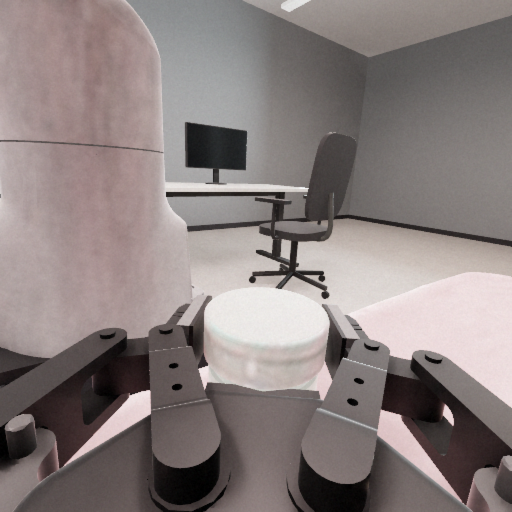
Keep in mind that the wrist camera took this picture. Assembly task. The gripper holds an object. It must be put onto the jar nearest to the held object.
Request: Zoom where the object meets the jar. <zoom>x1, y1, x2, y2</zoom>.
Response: <zoom>130, 220, 360, 450</zoom>
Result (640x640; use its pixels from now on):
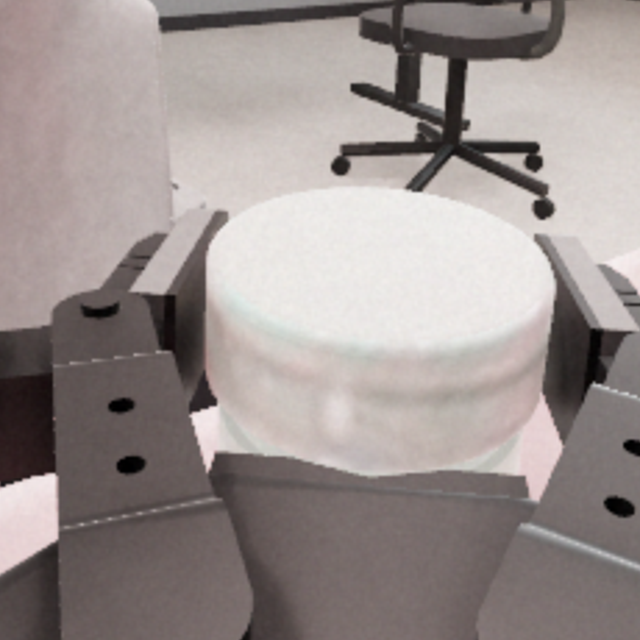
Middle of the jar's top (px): [371, 389]
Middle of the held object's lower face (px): [372, 357]
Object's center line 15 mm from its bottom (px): [378, 277]
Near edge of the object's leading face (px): [365, 473]
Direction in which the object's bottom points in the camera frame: [-0.06, 0.96, 0.28]
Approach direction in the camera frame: [-0.05, 0.96, 0.27]
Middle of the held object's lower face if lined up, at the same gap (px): [373, 360]
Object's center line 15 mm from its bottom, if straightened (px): [377, 276]
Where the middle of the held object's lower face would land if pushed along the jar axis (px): [371, 386]

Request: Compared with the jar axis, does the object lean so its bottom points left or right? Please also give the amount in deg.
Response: 1° left

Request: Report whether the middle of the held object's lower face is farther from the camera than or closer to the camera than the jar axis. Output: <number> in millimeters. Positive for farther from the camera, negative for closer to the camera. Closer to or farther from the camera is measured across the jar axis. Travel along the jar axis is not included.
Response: 0.8
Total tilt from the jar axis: 1°
